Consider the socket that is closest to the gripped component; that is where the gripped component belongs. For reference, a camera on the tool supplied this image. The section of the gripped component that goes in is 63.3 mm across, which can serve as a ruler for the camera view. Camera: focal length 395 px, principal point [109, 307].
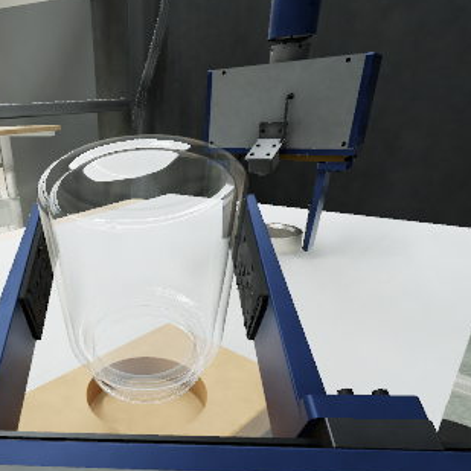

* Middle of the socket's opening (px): [145, 390]
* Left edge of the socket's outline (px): [86, 390]
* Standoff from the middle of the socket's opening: 20.3 mm
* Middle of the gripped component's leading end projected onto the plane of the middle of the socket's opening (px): [145, 386]
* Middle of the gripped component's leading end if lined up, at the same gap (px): [145, 359]
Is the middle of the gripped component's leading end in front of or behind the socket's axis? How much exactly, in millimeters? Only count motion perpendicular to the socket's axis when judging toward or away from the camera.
3.0 mm behind
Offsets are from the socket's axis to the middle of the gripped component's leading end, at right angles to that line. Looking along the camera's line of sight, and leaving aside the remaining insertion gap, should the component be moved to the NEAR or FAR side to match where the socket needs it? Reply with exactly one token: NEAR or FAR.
NEAR
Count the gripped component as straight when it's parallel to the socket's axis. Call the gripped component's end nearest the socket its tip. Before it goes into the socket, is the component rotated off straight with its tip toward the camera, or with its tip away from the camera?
It's rotated with its tip away from the camera.
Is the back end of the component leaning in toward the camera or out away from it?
toward
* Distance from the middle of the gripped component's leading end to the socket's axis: 3.0 mm
